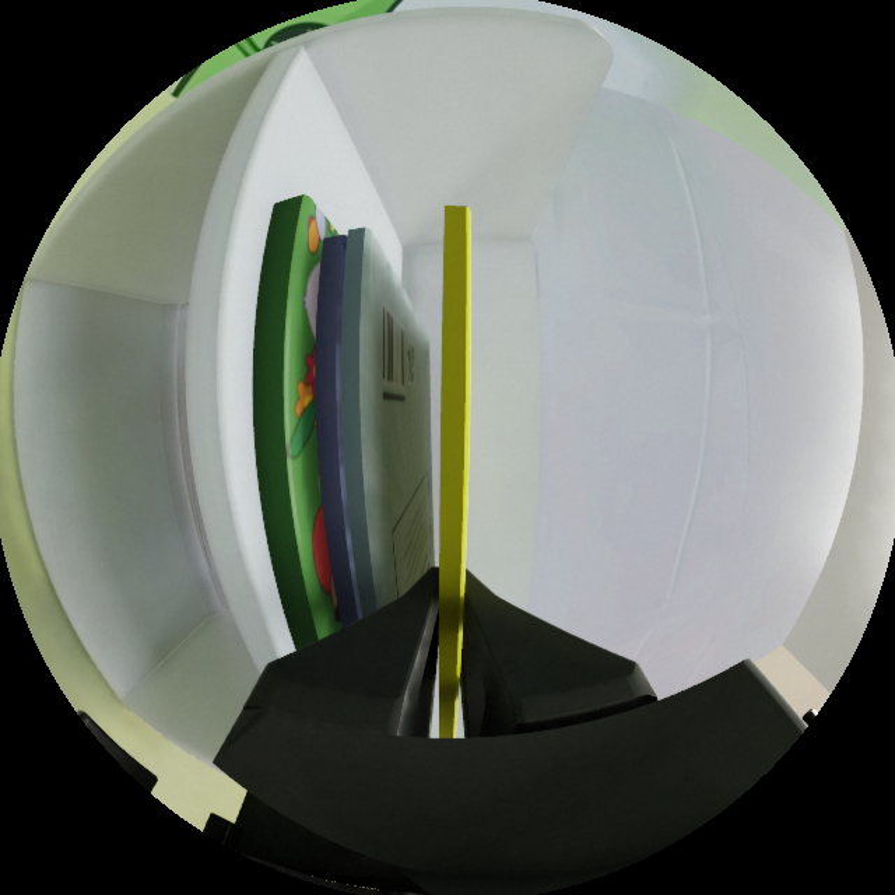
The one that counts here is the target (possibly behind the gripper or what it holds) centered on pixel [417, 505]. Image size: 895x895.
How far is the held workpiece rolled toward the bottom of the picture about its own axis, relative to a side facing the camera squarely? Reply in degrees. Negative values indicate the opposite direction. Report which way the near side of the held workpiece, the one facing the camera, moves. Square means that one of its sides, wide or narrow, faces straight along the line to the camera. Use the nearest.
25
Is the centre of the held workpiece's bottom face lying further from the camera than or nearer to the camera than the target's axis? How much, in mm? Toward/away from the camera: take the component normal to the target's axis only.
Unclear from this view: probably between 1 mm nearer and 16 mm further. A closer look or another angle would help.
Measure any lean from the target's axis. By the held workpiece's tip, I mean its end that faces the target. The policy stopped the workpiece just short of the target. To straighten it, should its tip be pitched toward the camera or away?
Its tip should be pitched away from the camera.
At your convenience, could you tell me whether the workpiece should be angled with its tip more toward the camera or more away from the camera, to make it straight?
Away
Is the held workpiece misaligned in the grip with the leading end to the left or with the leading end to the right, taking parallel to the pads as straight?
Left
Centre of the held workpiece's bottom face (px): (441, 544)
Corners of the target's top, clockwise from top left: (371, 225), (429, 336), (436, 591), (409, 750)
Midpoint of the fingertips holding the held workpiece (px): (448, 582)
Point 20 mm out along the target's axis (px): (459, 505)
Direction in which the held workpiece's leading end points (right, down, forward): [-1.00, -0.01, -0.01]
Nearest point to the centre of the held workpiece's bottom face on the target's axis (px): (441, 505)
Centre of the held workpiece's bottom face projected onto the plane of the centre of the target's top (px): (419, 543)
